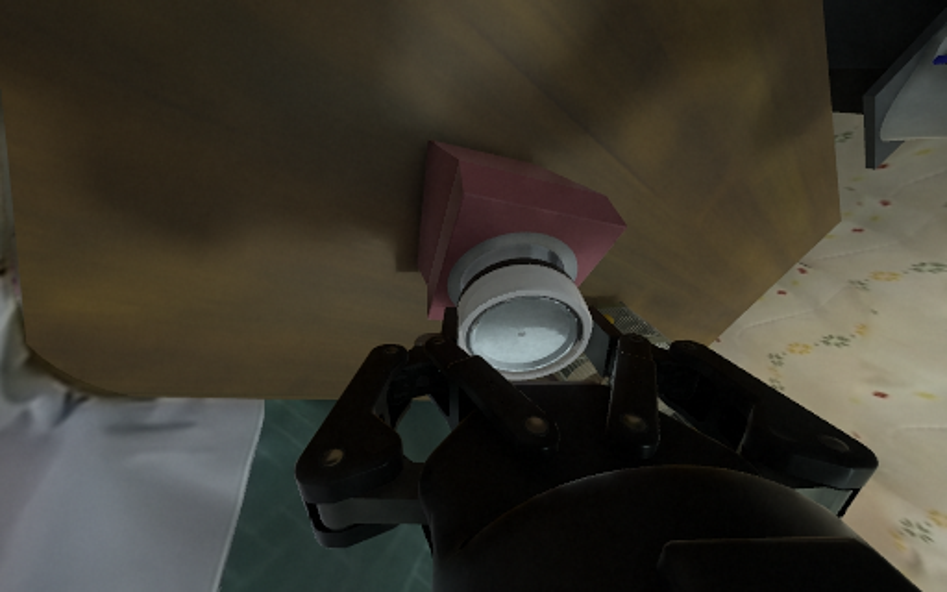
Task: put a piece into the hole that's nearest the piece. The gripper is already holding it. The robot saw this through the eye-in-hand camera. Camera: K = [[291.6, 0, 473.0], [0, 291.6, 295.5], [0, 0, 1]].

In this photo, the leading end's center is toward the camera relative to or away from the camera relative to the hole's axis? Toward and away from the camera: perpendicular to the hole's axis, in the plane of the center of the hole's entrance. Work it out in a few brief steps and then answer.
Leading end at (516, 307), hole at (512, 284)
Gap along the axis ≈ 29.1 mm
Pushed straight in, it lands at (508, 271)
Its miss has a component of 12.9 px toward the camera
Scale that way ≈ 0.98 px/mm
Offset = 12.9 / 0.98 = 13.2 mm
Answer: Toward
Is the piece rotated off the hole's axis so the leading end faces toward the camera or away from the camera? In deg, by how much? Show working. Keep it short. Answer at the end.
Leading end at (516, 307)
20 mm back along its center line: (521, 331)
If it were straight, that would be at (523, 335)
The difference has a component of 3.7 px toward the camera
At about 0.94 px/mm, that's 3.7 / 0.94 = 3.9 mm
Its rear end leans asin(3.9 / 20) = 11° that way, so its leading end points away from the camera
Answer: Away, 11 degrees
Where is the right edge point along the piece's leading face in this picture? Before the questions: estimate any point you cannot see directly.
(576, 293)
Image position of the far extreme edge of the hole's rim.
(519, 313)
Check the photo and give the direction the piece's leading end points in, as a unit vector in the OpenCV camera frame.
[-0.03, -0.64, 0.77]
